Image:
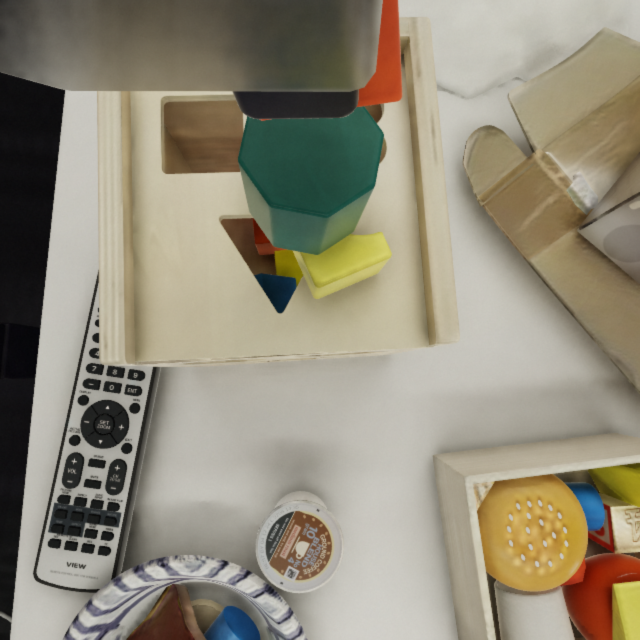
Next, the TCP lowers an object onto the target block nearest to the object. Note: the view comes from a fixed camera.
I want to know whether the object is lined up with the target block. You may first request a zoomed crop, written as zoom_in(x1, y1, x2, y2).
zoom_in(90, 0, 430, 340)
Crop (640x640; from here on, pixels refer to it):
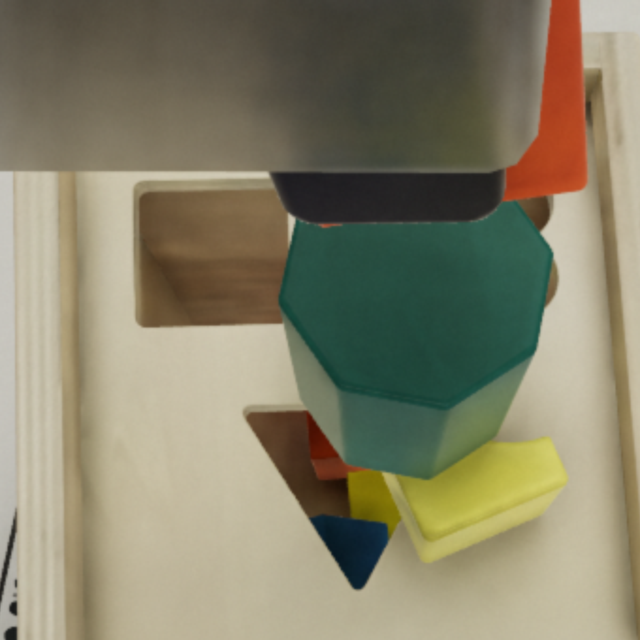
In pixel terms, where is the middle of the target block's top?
(416, 273)
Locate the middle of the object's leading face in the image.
(446, 95)
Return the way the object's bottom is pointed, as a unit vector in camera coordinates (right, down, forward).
[0.20, 0.14, 0.97]
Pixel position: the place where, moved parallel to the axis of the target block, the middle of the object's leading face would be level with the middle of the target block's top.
(436, 235)
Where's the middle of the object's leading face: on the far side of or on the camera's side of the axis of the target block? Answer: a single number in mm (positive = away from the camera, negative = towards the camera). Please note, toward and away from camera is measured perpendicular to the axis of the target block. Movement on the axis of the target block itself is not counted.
6
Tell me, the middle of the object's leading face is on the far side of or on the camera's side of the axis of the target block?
far side
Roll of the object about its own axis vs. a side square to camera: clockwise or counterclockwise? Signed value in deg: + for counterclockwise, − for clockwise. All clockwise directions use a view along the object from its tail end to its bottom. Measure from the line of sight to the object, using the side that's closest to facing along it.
-12
